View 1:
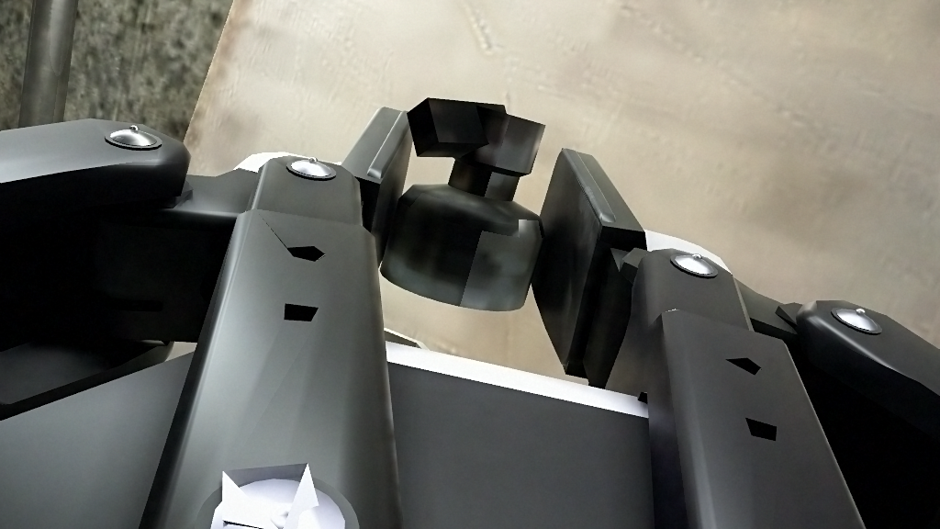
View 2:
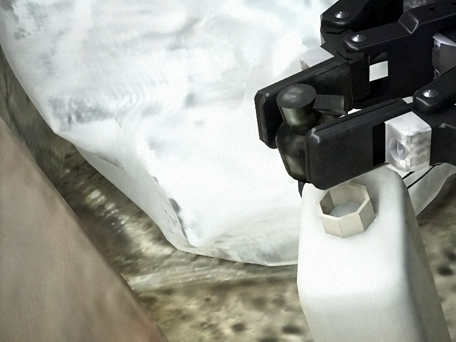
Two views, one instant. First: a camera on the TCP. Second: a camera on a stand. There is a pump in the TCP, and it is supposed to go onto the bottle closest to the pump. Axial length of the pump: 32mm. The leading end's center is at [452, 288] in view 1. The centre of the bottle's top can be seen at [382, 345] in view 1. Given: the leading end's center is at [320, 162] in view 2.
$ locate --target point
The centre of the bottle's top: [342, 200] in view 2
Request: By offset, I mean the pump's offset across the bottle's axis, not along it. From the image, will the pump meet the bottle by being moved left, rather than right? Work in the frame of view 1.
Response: Yes
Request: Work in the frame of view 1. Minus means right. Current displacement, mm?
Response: -9 mm
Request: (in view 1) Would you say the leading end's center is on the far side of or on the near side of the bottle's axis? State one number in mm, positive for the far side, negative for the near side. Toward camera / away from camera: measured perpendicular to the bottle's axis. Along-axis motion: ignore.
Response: 0
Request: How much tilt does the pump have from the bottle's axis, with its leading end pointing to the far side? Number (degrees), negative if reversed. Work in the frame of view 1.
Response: -1
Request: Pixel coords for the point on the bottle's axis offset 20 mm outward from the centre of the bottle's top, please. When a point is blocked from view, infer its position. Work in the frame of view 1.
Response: [412, 235]
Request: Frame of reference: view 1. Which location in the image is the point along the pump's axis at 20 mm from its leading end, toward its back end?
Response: [485, 174]
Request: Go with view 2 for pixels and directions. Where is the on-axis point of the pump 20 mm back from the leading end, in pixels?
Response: [304, 119]
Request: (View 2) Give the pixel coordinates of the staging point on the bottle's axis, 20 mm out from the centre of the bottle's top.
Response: [328, 158]
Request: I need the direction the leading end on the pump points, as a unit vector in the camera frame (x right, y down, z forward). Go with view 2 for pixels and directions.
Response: [0.31, 0.73, 0.61]
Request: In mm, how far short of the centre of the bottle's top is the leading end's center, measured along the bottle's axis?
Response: 13 mm
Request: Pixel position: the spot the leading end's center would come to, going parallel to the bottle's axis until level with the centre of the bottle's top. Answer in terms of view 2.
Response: [329, 189]
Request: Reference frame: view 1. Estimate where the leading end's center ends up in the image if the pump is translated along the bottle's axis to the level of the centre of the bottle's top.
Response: [431, 359]
